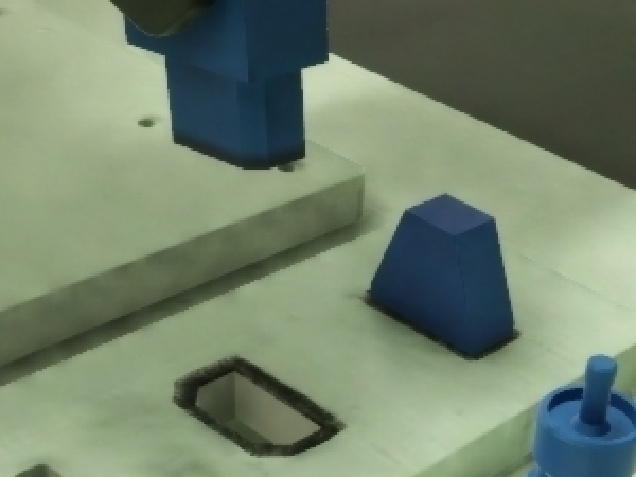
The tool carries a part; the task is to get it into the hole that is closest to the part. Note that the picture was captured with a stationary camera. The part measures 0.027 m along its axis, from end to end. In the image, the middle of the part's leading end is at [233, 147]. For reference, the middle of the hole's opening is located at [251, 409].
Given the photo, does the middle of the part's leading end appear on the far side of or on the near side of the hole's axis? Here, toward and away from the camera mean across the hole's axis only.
Far side
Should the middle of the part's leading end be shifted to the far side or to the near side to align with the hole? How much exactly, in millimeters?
Near side, 2.4 mm
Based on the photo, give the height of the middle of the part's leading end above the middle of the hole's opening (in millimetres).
35.6 mm
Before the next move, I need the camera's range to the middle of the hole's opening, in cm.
17.7 cm
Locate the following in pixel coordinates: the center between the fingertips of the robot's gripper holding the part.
[248, 10]
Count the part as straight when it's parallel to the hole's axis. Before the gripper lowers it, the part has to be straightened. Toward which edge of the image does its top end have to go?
Right
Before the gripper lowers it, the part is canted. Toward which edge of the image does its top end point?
Left
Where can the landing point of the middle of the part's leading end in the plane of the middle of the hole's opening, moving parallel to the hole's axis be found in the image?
[238, 399]
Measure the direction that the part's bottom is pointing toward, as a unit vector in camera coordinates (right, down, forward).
[-0.03, 0.83, 0.56]
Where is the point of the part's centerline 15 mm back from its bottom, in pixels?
[223, 14]
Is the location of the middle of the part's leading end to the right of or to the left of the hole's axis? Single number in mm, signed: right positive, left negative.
-1.7
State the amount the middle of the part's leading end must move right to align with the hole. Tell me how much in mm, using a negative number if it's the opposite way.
1.7
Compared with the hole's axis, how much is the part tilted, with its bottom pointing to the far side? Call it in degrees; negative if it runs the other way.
-6
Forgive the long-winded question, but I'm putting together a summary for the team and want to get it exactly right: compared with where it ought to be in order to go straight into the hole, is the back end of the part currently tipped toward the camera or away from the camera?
Away
